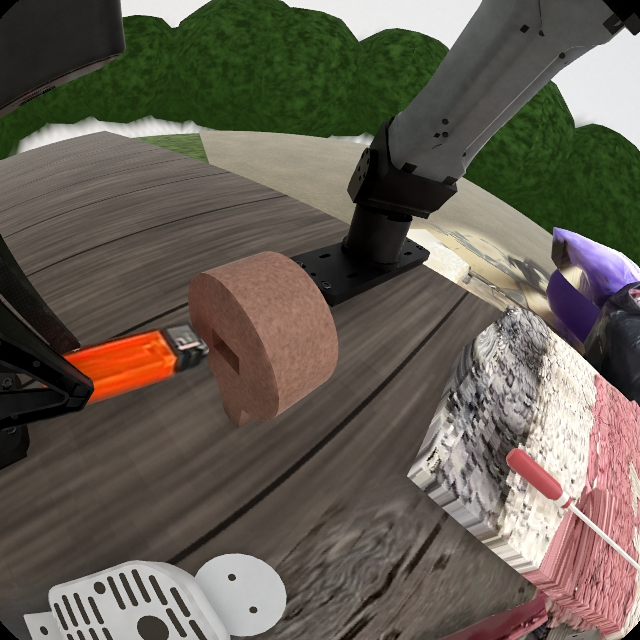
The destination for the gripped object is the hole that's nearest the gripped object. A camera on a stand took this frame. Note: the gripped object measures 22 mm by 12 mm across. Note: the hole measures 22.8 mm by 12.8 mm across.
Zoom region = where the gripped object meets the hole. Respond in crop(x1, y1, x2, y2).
crop(60, 210, 300, 450)
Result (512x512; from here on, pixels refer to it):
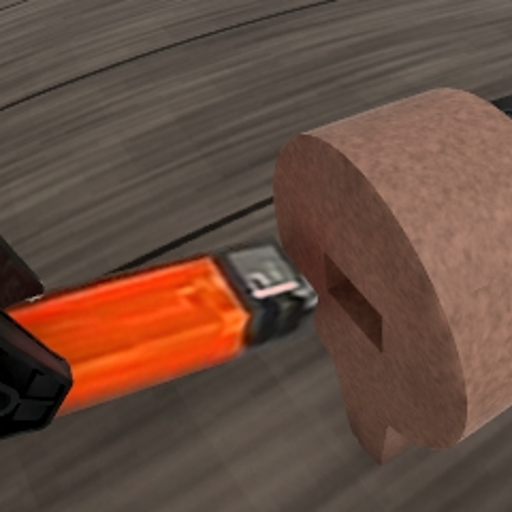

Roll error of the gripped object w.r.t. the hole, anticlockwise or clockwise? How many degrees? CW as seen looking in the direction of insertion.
clockwise, 1 degree

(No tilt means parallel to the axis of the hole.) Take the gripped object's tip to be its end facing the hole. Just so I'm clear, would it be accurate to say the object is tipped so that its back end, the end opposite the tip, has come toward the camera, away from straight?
Yes

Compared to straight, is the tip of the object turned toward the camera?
No

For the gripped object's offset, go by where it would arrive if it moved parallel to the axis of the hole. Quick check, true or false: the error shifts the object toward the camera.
False

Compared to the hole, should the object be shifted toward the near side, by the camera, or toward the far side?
Toward the near side, 13 mm.

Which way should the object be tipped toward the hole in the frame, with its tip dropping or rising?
rising

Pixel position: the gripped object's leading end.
(291, 283)

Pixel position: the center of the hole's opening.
(352, 302)

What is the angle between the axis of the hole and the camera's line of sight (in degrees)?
70 degrees

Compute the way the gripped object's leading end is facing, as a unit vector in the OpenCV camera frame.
[0.63, -0.20, 0.75]

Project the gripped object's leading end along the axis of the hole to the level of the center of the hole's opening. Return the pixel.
(316, 271)

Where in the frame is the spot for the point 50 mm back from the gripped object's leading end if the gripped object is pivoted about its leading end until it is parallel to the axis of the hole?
(99, 380)
